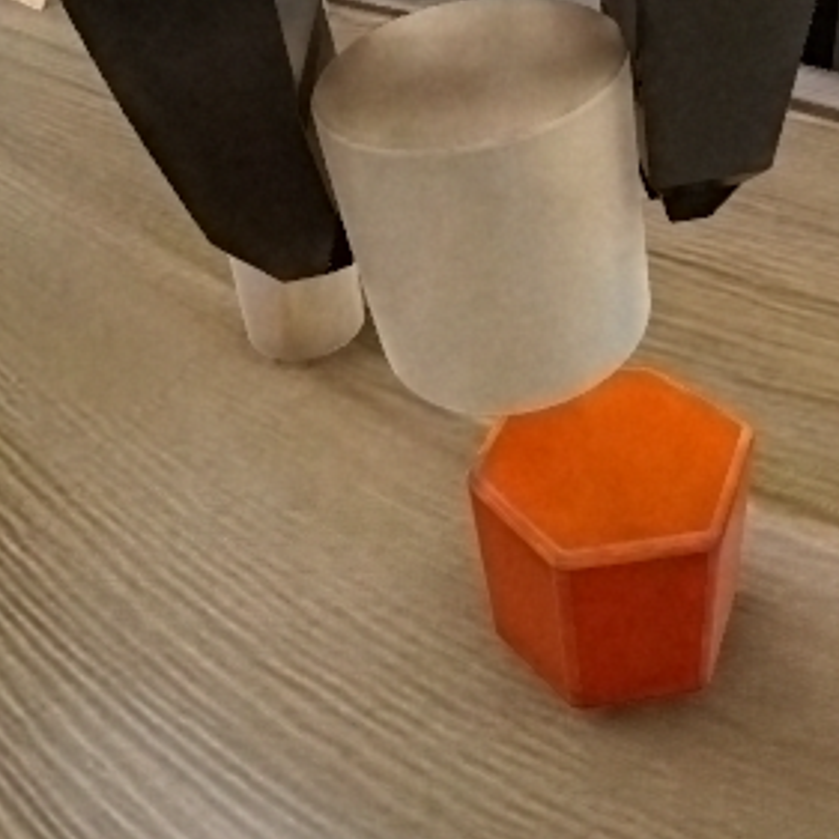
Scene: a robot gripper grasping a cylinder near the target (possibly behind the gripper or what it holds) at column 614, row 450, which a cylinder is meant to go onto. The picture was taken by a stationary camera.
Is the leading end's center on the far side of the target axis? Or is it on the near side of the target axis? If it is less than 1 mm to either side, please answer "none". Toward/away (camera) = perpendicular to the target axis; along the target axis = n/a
near side
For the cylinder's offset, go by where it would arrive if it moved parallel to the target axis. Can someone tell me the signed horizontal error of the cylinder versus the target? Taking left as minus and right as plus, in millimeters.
-11.4 mm
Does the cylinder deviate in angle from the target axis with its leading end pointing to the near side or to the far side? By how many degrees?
5° to the far side
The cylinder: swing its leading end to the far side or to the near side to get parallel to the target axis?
near side
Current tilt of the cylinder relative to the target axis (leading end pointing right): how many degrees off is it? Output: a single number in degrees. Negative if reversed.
6
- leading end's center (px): x=515, y=314
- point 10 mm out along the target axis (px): x=614, y=398
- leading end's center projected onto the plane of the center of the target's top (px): x=536, y=535
